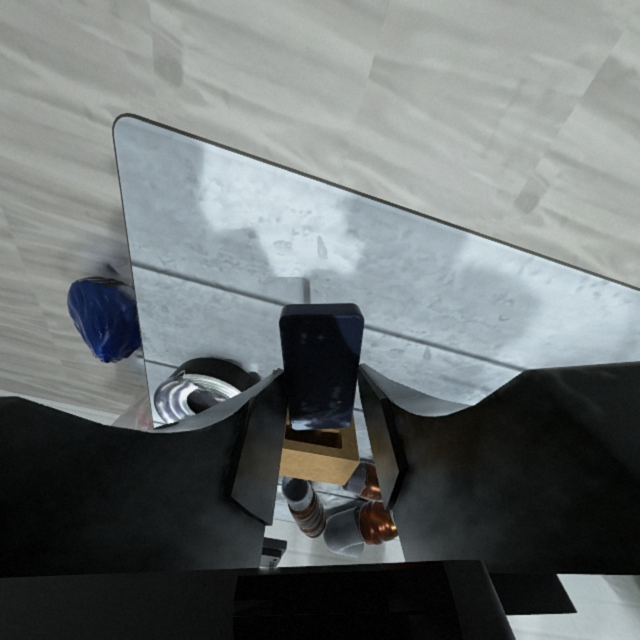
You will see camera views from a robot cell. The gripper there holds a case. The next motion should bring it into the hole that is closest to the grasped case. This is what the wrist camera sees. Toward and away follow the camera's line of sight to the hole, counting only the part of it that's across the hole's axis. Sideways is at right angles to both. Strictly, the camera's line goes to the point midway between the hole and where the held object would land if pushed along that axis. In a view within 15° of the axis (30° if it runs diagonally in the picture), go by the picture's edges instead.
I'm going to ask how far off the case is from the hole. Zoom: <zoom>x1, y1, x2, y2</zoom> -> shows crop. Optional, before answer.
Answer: <zoom>240, 250, 470, 480</zoom>
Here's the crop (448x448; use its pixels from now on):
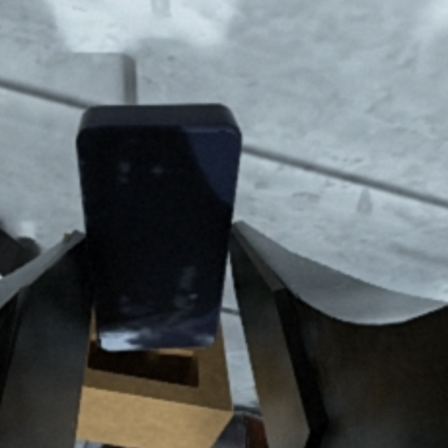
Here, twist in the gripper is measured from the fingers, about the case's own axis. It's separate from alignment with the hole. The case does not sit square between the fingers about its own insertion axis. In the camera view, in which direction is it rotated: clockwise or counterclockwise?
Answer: Counterclockwise
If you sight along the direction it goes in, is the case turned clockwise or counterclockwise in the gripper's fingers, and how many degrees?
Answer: Counterclockwise, 1.9 degrees
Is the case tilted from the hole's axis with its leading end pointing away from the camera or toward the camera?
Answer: Away
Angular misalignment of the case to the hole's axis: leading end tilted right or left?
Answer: Right
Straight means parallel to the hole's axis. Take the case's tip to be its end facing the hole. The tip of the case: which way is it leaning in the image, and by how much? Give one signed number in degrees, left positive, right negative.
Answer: -14.2°
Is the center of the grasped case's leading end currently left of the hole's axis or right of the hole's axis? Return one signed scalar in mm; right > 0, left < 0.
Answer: 0.2
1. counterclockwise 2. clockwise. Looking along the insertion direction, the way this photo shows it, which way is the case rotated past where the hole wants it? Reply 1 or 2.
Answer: 1
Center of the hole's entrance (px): [144, 359]
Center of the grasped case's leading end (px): [156, 333]
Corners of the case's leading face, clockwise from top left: [103, 319], [207, 315], [213, 349], [101, 353]
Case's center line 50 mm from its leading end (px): [157, 225]
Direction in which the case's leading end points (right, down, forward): [0.00, 0.86, 0.51]
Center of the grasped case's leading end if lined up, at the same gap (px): [156, 334]
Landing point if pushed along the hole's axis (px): [145, 359]
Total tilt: 15.5°
